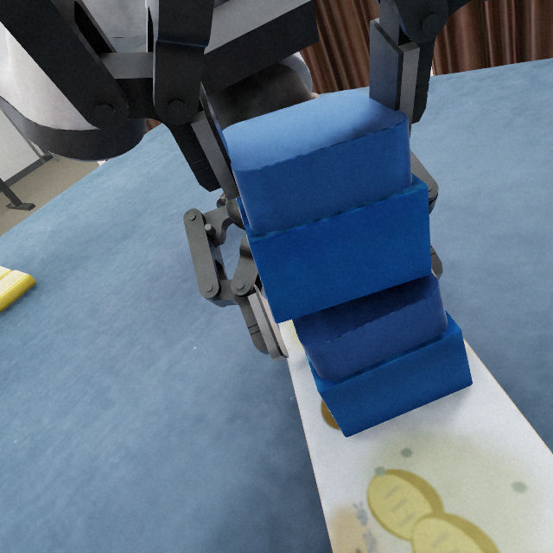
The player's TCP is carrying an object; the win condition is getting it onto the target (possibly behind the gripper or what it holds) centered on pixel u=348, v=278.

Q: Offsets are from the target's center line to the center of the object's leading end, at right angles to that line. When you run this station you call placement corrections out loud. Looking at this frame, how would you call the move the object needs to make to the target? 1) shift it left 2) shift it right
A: 2
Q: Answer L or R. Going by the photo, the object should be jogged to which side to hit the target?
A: R
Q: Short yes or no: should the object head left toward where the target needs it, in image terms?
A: No
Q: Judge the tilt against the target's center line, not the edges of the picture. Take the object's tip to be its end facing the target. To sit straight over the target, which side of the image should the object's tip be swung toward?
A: Right
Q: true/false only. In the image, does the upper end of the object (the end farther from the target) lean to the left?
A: false
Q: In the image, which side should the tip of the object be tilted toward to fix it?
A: Right
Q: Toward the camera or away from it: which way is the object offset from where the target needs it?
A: Away
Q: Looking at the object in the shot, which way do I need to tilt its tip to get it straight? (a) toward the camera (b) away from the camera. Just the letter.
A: b
